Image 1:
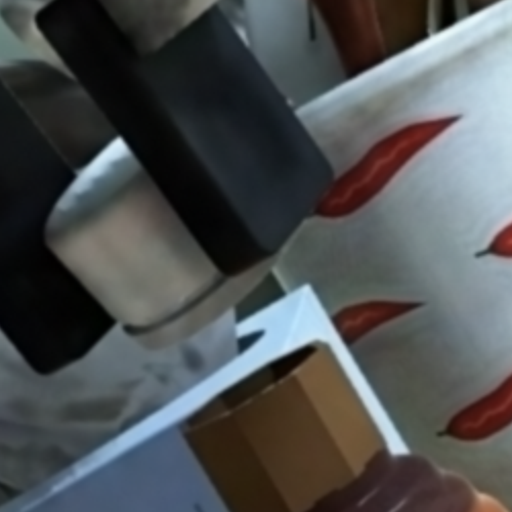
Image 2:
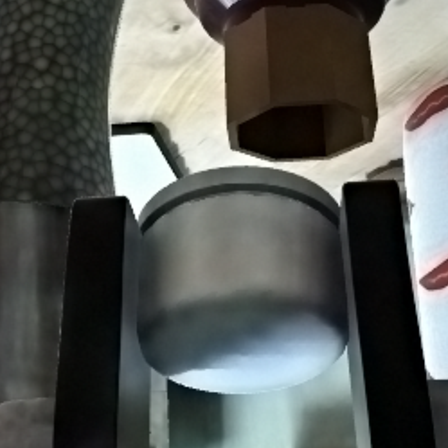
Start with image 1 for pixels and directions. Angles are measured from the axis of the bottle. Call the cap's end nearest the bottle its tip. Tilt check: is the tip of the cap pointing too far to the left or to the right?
right
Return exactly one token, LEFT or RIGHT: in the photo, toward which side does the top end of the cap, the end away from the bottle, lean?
LEFT
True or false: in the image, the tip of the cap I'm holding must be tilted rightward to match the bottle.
False
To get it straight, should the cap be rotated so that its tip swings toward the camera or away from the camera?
Toward the camera
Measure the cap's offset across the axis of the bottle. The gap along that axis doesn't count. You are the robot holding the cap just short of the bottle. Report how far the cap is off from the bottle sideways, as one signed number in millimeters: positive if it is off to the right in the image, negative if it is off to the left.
+5.1 mm
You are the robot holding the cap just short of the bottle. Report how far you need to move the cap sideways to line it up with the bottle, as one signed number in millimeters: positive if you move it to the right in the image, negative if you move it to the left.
-5.1 mm
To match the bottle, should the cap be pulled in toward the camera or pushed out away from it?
Pushed out
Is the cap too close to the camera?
Yes.
